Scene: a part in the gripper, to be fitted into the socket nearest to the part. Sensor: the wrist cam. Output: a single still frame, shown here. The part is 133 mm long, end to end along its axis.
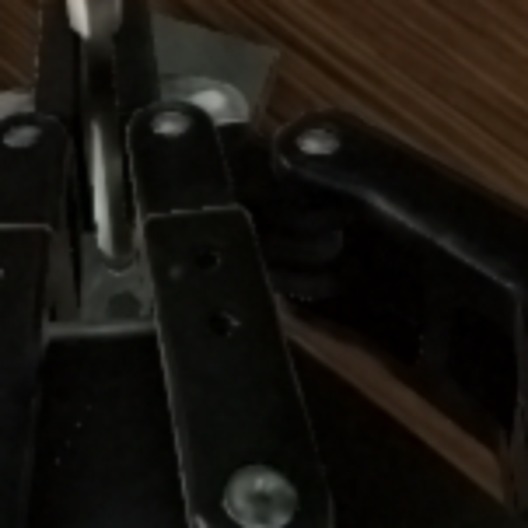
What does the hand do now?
Move the part 3 mm towards the camera. Then guide it straight in.
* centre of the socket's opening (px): (123, 309)
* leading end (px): (119, 262)
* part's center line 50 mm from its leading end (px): (109, 157)
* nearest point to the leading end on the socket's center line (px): (120, 274)
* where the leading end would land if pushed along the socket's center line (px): (123, 297)
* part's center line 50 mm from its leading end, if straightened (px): (108, 155)
